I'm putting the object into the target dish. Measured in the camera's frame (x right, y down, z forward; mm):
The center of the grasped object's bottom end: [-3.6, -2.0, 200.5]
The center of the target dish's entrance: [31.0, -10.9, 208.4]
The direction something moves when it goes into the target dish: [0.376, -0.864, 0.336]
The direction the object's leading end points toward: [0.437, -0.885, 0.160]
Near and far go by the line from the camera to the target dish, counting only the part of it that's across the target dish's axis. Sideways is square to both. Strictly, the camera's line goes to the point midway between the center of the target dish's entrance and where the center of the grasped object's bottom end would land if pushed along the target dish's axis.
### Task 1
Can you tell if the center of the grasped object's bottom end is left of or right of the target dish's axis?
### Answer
left
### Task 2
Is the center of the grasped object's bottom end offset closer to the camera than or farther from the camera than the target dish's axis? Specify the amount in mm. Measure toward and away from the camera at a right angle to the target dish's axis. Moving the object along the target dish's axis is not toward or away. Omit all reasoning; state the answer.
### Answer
closer, 1.6 mm
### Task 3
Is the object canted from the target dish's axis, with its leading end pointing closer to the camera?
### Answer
yes
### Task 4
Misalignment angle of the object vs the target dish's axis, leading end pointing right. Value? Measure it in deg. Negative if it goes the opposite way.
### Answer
3.3
